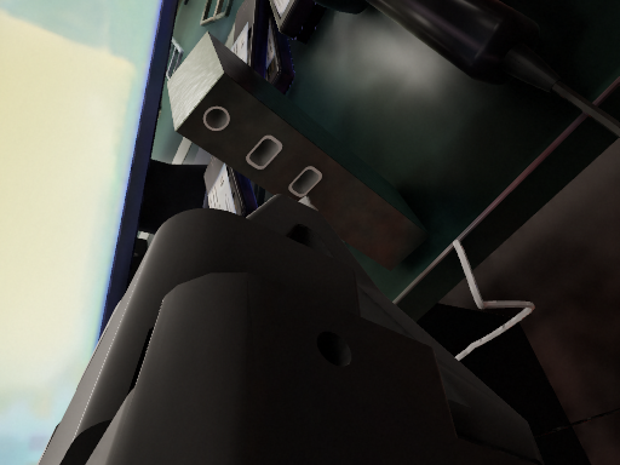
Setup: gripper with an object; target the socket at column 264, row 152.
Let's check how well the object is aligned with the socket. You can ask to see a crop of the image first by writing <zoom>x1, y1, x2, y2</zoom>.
<zoom>210, 90, 340, 220</zoom>
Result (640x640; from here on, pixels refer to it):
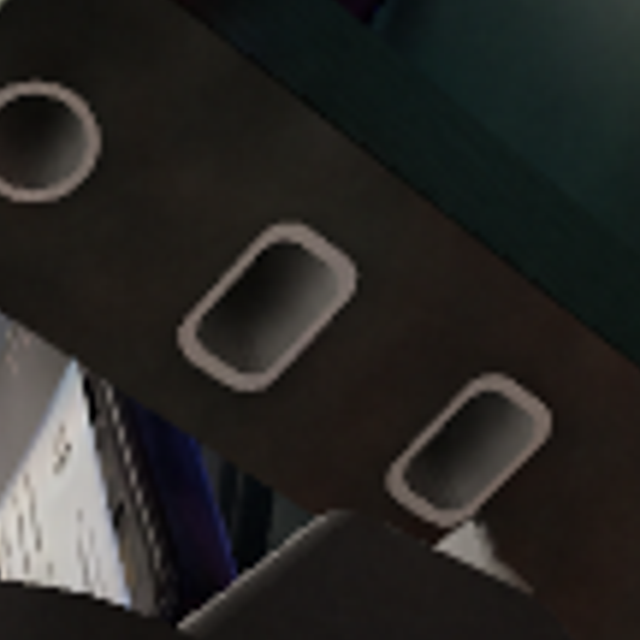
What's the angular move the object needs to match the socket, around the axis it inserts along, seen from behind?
9 degrees counterclockwise
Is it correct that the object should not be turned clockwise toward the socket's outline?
Yes
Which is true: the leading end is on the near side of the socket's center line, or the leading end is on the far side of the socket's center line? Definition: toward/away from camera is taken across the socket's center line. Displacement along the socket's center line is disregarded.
Far side
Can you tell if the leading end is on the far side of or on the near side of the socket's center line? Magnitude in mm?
Far side, 6.7 mm
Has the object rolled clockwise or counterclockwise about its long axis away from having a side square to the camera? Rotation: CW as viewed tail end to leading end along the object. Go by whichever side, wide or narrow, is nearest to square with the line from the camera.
Counterclockwise
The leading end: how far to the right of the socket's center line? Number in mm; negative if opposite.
3.7
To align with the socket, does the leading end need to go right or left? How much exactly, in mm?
Left, 3.7 mm
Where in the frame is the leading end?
(439, 551)
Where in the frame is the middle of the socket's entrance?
(268, 308)
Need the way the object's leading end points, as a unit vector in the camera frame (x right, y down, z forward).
[-0.21, -0.67, 0.71]
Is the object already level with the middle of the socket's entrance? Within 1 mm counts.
No
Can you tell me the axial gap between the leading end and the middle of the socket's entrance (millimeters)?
22.5 mm
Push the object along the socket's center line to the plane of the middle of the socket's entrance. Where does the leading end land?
(353, 364)
